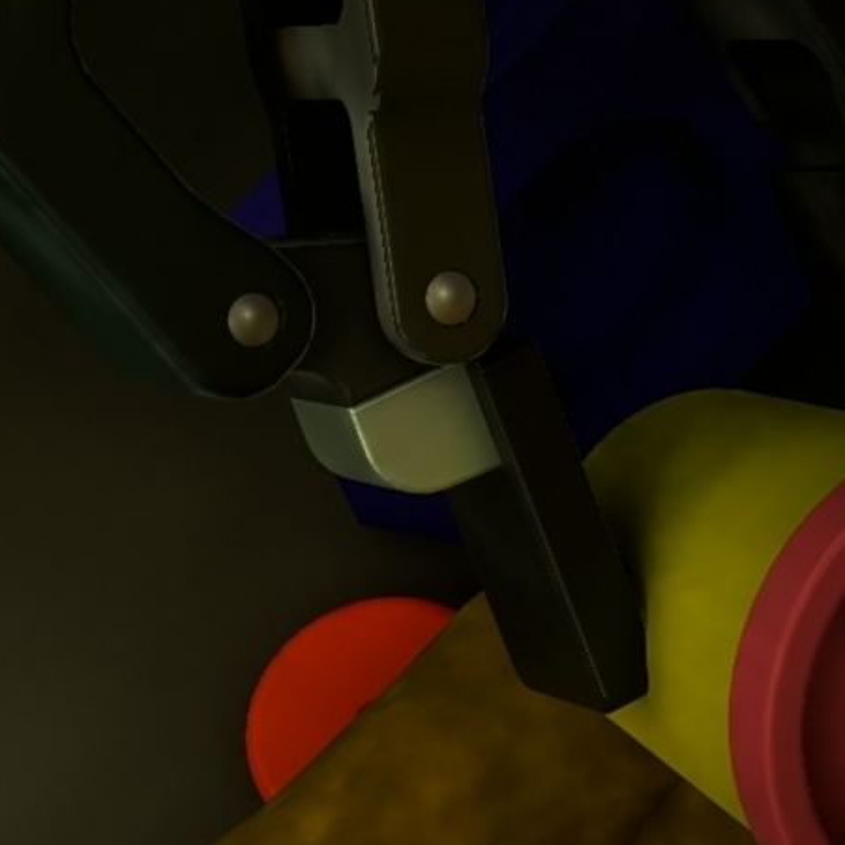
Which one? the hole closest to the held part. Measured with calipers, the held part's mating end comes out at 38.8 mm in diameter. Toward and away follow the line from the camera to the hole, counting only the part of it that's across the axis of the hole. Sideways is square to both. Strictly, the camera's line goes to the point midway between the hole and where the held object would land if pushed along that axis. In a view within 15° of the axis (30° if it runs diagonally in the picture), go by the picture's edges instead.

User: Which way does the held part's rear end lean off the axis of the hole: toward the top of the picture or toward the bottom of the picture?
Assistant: Up
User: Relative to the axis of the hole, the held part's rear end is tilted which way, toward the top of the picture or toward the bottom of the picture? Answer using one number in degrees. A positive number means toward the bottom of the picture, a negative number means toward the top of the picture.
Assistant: -9
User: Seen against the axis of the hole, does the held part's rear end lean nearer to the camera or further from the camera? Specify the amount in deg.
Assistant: 17° nearer
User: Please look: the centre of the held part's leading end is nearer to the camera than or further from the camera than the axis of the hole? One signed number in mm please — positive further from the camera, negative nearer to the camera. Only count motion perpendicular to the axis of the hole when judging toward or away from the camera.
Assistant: -18.7
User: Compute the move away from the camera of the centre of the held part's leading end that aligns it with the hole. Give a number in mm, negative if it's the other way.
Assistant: 18.7
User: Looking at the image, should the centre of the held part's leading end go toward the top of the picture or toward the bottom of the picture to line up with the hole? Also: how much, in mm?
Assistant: 18.5 mm up
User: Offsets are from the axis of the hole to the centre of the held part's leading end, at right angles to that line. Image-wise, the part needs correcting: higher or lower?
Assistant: Higher
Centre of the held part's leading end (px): (698, 562)
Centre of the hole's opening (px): (611, 274)
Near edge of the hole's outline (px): (514, 192)
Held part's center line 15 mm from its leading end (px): (770, 594)
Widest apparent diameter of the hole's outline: 347 px
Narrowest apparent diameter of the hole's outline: 242 px
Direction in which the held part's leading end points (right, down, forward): [-0.38, -0.18, 0.91]
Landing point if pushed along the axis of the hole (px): (419, 325)
